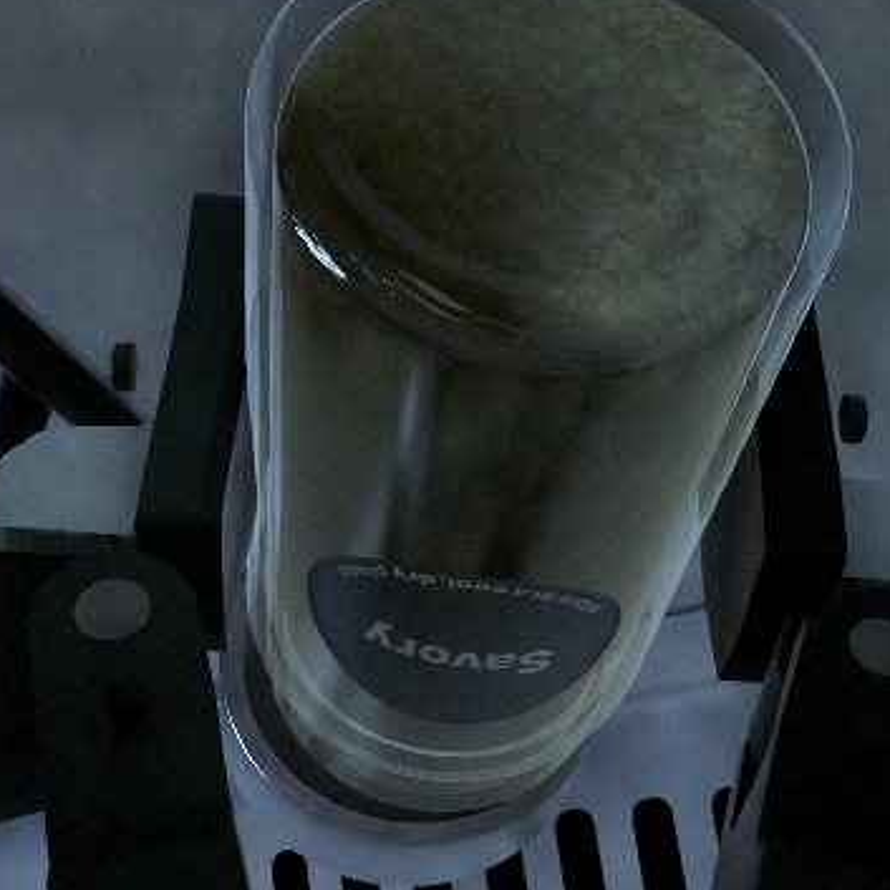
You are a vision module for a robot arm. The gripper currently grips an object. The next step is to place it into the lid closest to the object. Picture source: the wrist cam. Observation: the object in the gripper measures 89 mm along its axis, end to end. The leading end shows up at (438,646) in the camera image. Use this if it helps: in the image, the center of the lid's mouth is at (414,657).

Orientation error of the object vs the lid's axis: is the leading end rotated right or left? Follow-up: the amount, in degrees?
0 degrees
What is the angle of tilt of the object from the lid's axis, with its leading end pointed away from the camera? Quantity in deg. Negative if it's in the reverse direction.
+2
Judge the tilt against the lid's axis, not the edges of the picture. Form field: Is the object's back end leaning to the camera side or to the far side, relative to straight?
The back end leans 2° to the camera side.
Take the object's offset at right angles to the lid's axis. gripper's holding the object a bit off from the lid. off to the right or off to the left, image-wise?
to the right
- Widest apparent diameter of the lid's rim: 342 px
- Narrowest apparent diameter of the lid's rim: 304 px
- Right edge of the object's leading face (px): (604,683)
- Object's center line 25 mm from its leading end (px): (461,541)
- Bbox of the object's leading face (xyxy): [267, 500, 605, 811]
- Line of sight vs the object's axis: 26 degrees
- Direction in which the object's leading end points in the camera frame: [-0.13, 0.55, 0.82]
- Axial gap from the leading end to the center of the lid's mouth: 3.4 mm
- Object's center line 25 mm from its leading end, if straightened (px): (465,533)
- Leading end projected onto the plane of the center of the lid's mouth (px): (435,660)
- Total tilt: 2 degrees
